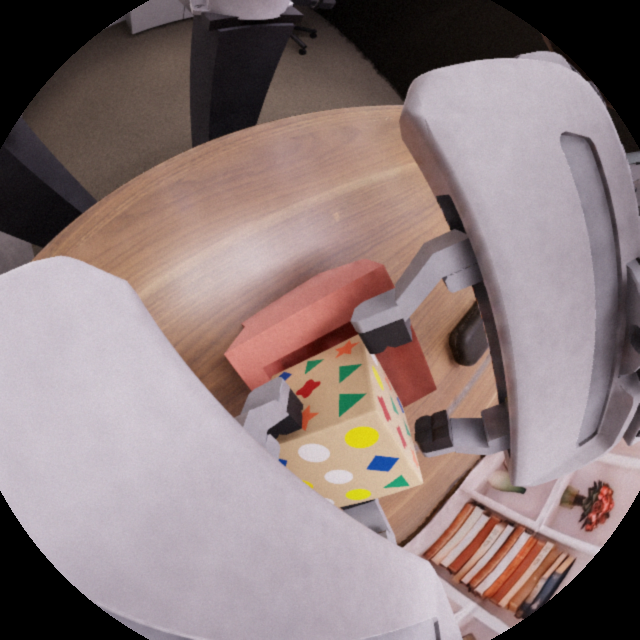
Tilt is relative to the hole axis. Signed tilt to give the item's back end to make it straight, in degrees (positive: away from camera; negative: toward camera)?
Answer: -4°
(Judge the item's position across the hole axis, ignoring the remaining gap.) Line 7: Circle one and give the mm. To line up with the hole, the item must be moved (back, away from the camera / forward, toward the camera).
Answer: Forward, toward the camera, 3.2 mm
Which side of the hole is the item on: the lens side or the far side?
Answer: the far side
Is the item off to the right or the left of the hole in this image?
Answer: The right
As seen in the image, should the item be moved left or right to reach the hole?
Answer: Left
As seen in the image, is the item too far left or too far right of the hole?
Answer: Too far right
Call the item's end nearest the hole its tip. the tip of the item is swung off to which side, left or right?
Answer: right
